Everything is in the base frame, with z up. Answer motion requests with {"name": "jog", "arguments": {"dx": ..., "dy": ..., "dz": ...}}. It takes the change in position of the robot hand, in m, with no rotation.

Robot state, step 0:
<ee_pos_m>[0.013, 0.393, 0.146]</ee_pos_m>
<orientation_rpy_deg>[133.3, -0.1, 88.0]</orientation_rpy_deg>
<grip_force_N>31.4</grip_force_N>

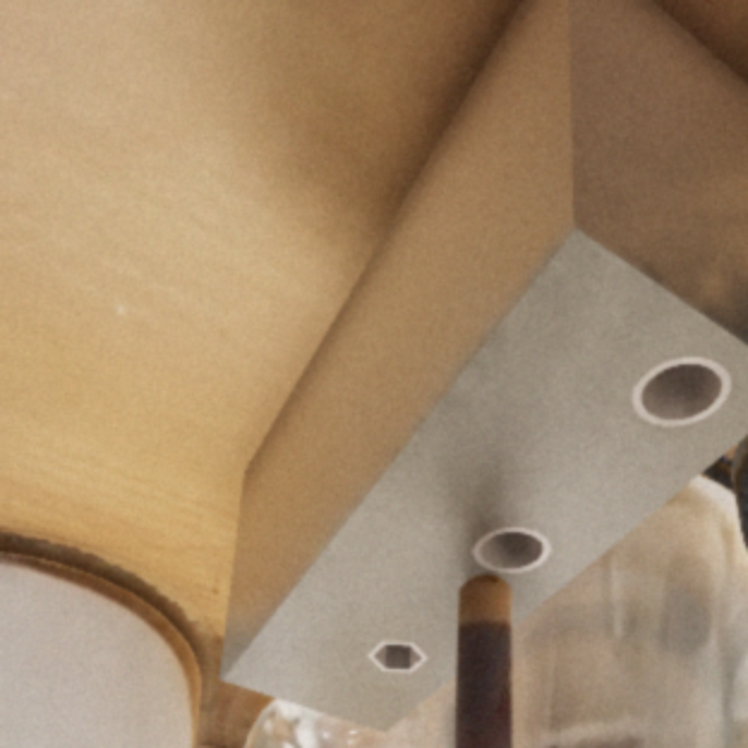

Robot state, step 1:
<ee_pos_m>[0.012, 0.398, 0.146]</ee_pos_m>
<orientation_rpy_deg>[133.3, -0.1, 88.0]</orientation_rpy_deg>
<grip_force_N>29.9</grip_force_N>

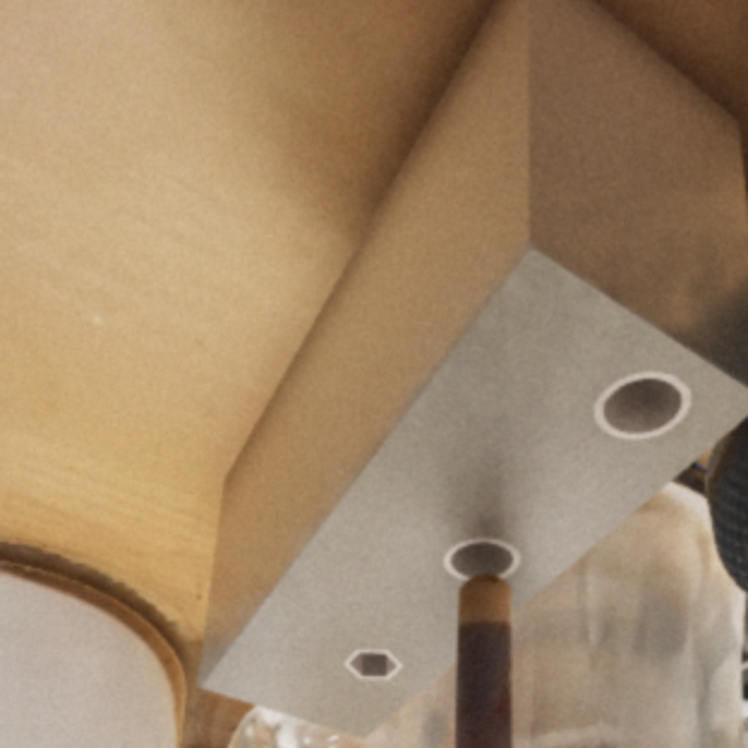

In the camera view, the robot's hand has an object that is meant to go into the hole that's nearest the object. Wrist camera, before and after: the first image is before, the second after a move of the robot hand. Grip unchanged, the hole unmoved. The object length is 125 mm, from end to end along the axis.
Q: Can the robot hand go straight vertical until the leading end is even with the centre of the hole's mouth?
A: {"name": "jog", "arguments": {"dx": 0.000, "dy": 0.000, "dz": -0.001}}
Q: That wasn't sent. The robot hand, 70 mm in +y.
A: {"name": "jog", "arguments": {"dx": 0.000, "dy": 0.070, "dz": 0.000}}
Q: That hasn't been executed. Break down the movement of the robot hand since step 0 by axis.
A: [-0.001, 0.005, 0.000]
